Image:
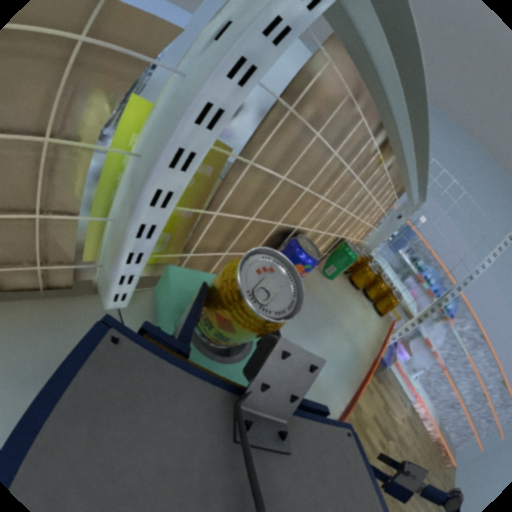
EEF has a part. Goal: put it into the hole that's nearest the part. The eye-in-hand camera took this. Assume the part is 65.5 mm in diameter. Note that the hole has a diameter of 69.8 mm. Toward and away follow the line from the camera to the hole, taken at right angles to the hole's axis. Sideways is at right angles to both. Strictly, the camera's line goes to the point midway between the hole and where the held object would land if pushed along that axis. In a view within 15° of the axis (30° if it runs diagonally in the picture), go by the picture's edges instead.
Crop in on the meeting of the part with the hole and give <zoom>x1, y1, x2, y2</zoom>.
<zoom>130, 220, 290, 380</zoom>
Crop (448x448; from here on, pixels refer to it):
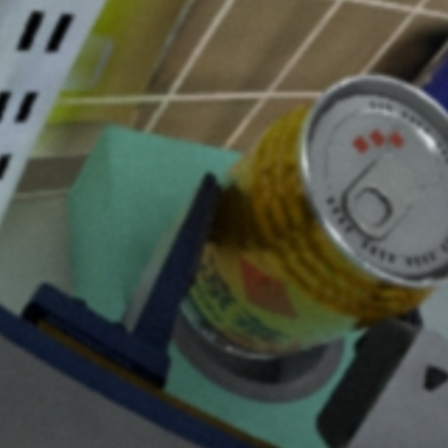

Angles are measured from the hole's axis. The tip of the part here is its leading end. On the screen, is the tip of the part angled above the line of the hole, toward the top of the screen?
Yes

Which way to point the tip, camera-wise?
Toward the camera.

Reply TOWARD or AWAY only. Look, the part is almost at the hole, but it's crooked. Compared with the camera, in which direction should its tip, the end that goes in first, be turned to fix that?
TOWARD

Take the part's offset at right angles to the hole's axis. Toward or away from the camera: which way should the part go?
Away from the camera

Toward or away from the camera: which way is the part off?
Toward the camera
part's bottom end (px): [255, 271]
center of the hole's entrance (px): [254, 299]
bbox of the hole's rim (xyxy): [171, 223, 330, 384]
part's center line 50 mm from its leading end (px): [324, 227]
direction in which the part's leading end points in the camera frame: [-0.53, 0.47, 0.70]
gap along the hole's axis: 16.9 mm
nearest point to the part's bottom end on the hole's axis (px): [277, 279]
